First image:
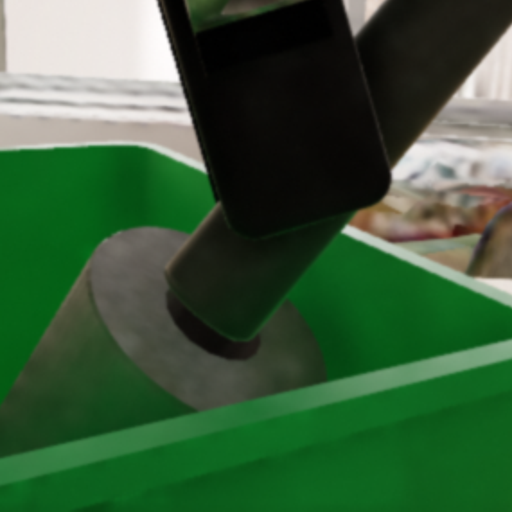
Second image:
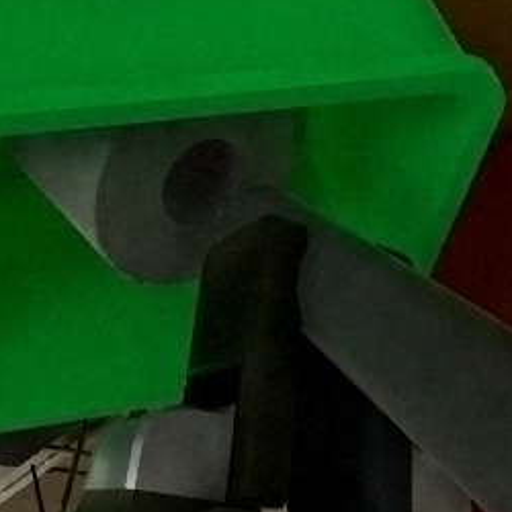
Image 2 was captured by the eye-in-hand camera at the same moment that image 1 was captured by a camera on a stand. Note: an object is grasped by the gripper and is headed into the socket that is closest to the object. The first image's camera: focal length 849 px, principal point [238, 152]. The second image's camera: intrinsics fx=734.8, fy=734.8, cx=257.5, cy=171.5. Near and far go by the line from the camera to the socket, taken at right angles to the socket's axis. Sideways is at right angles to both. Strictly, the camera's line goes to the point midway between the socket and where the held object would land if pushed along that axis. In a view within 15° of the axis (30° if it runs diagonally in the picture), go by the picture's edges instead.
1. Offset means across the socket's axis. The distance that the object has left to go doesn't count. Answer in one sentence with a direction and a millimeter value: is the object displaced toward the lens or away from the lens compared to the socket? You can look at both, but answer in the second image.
It is displaced 10.3 mm away from the lens.

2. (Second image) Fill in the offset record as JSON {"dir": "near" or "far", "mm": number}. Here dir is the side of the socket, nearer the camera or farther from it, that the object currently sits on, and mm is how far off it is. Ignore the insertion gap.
{"dir": "far", "mm": 10.3}

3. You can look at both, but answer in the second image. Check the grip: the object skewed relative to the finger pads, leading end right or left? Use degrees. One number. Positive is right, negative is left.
-1

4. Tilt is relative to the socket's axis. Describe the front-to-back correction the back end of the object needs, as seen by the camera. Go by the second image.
Leaning away from the camera

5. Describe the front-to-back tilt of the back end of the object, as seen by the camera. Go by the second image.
Leaning toward the camera

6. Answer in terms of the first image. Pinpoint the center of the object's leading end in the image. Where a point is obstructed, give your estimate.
[202, 309]

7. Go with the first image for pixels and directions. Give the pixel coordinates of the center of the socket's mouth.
[213, 318]

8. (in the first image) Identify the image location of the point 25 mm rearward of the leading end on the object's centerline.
[315, 172]

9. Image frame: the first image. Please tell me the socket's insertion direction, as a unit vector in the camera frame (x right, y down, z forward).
[-0.51, 0.77, 0.39]

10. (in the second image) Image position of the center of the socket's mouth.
[203, 182]

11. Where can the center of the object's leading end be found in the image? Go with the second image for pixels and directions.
[255, 225]

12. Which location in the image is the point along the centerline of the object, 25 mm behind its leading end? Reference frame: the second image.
[317, 272]

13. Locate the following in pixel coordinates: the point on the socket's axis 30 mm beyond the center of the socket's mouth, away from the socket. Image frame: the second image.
[316, 271]

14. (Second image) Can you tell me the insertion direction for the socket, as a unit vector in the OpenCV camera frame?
[-0.61, -0.42, 0.67]

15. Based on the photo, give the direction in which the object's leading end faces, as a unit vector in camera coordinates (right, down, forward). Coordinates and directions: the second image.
[-0.37, -0.22, 0.90]

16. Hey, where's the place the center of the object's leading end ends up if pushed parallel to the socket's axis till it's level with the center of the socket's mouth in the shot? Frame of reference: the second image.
[233, 208]

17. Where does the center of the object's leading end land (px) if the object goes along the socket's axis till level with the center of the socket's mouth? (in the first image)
[179, 341]

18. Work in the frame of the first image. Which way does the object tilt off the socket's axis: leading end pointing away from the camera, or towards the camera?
Towards

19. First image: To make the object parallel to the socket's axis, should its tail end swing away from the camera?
No
